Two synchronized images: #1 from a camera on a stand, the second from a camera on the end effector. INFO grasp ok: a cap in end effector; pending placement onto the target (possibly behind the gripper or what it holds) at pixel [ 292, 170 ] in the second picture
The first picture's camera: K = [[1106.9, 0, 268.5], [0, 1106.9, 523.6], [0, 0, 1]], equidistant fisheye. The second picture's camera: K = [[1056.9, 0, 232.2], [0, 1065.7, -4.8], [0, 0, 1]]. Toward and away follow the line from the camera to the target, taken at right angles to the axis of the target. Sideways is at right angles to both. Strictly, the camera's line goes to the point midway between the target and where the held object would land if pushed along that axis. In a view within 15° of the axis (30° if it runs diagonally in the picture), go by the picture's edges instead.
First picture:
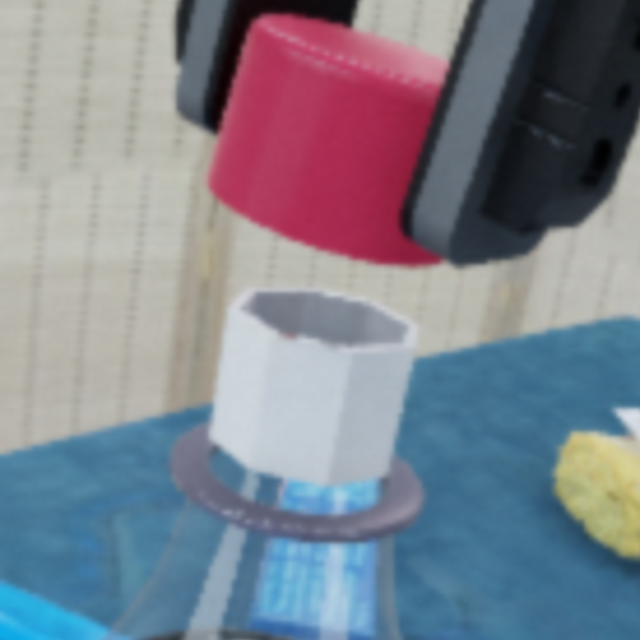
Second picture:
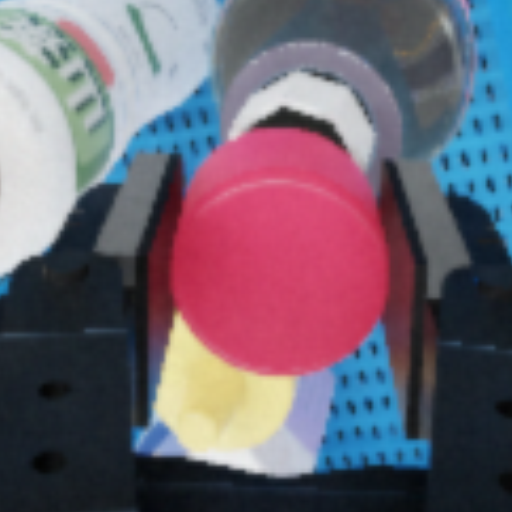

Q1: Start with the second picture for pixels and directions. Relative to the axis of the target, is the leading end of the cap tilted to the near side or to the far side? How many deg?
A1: Far side, 4°
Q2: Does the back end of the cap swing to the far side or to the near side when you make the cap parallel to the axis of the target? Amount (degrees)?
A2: Far side, 4°
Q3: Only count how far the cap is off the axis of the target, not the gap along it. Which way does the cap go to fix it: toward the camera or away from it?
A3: Toward the camera, 3.2 mm.
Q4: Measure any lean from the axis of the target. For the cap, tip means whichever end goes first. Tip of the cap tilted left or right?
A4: Left
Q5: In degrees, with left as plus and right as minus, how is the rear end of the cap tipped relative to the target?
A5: -8°
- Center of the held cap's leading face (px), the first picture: (329, 211)
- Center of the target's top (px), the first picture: (326, 316)
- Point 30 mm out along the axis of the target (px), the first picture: (369, 80)
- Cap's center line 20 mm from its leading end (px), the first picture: (381, 53)
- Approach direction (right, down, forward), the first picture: [-0.15, 0.87, 0.47]
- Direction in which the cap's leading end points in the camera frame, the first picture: [-0.27, 0.79, 0.54]
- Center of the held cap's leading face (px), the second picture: (279, 222)
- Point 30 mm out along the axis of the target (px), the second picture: (260, 241)
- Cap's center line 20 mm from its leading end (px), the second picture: (279, 278)
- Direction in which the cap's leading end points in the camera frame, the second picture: [0.04, -0.17, 0.99]
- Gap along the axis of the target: 14.0 mm
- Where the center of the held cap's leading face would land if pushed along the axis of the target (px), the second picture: (292, 190)
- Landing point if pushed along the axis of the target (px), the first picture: (310, 320)
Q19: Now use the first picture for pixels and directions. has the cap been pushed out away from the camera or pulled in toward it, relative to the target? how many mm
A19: pulled in toward the camera, 3.0 mm
